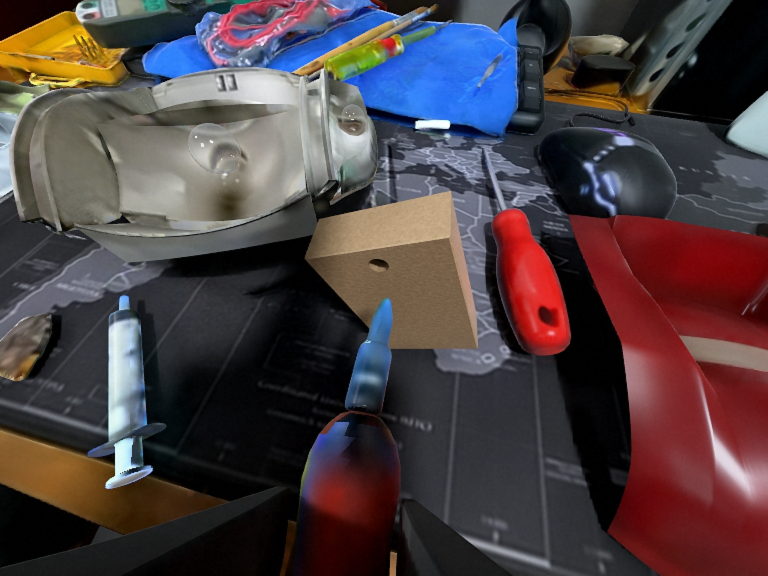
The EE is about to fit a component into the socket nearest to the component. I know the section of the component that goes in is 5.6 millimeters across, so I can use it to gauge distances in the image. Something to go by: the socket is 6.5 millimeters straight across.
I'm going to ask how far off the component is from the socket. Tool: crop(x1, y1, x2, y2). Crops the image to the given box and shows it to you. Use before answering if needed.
crop(290, 240, 470, 420)
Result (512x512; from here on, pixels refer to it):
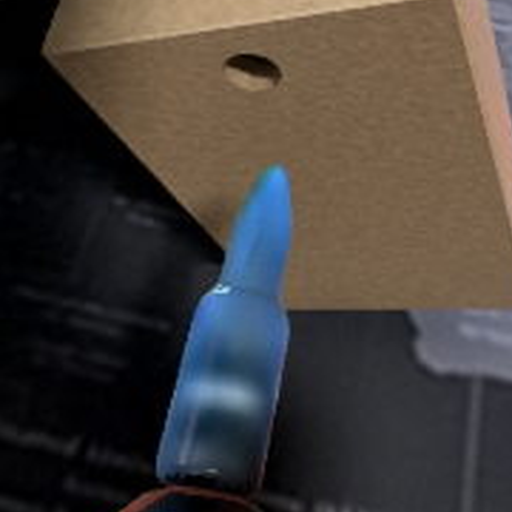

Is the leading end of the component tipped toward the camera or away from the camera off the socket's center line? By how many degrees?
0°

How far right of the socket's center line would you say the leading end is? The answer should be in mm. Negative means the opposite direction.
4.0

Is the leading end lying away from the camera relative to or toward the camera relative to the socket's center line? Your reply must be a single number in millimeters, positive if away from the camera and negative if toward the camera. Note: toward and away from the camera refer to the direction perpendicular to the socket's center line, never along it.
-1.9
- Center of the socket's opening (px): (251, 72)
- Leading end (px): (275, 167)
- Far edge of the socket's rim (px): (249, 90)
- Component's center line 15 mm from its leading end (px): (251, 315)
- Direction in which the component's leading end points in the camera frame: [0.15, -0.84, 0.53]
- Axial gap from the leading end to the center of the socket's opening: 12.1 mm
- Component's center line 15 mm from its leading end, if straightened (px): (252, 315)
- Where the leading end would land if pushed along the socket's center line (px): (290, 68)
